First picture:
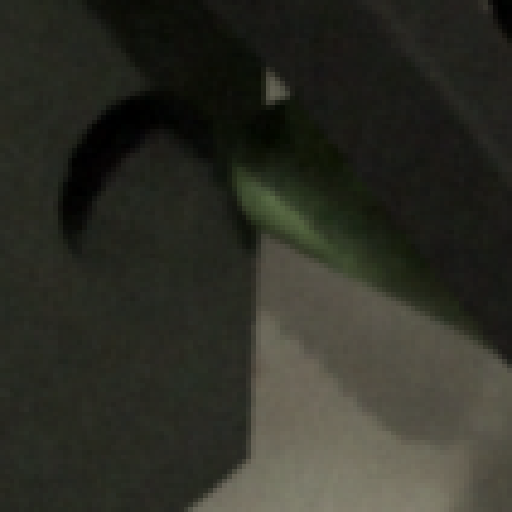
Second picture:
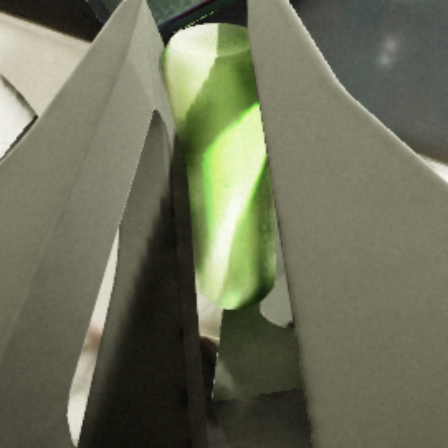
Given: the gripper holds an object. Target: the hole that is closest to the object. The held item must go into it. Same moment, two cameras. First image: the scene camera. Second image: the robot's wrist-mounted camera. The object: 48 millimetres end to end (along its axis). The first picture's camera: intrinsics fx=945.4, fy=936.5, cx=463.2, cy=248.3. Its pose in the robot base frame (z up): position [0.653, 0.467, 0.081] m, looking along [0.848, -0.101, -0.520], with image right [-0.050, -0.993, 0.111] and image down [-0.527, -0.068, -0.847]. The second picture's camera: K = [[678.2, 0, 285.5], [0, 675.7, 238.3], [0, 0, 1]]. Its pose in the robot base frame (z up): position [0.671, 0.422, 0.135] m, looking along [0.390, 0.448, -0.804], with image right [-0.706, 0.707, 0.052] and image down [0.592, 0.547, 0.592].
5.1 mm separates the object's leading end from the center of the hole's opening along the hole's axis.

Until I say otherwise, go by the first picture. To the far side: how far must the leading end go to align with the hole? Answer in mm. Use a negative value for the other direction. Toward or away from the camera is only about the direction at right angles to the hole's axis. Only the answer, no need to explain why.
-9.4
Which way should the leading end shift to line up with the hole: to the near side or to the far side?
Near side
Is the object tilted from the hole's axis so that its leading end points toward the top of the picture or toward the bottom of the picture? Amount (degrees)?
4° up
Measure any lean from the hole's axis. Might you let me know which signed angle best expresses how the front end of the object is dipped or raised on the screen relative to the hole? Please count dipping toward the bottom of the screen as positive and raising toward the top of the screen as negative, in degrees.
-4°
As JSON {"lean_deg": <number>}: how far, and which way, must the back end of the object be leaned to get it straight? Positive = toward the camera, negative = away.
{"lean_deg": -14}
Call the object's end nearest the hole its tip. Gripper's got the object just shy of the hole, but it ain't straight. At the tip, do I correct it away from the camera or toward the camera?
Toward
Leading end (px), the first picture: [280, 153]
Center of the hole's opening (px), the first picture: [143, 182]
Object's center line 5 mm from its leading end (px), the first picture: [317, 170]
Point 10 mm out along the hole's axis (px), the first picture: [240, 221]
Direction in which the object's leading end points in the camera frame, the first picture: [-0.75, -0.35, 0.56]
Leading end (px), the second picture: [236, 291]
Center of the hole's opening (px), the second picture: [304, 297]
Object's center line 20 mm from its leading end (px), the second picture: [228, 202]
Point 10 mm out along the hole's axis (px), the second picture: [291, 255]
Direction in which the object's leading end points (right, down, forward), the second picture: [0.01, 0.76, 0.65]
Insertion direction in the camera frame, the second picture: [0.24, 0.77, 0.59]
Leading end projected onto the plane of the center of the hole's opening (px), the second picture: [244, 311]
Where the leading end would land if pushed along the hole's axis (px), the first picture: [235, 137]
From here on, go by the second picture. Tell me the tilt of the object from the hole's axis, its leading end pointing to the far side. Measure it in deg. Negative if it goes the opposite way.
+7
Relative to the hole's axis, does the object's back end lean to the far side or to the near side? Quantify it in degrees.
7° to the near side
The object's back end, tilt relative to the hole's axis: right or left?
Right
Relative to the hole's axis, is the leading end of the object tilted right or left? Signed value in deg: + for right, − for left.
-12
